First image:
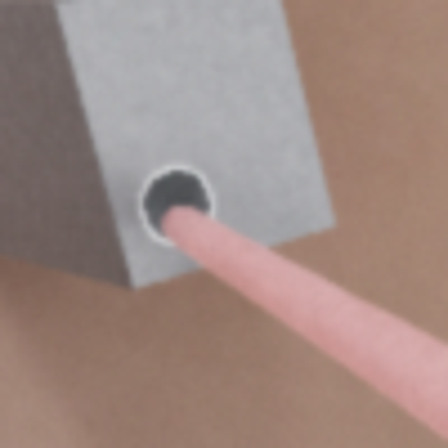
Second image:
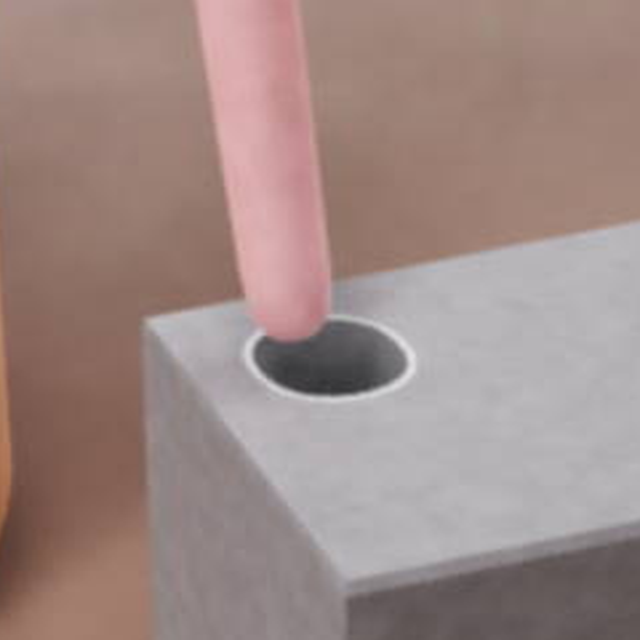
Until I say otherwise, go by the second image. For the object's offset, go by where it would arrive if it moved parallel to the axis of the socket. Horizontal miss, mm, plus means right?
-1.7 mm

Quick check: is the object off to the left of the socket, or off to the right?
It's off to the left.

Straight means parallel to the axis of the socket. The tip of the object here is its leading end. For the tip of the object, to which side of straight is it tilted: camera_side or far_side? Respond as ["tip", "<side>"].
["tip", "camera_side"]

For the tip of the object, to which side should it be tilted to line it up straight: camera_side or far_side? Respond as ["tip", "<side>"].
["tip", "far_side"]

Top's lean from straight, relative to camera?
4° away from the camera.

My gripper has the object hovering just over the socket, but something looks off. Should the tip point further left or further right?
Further left.
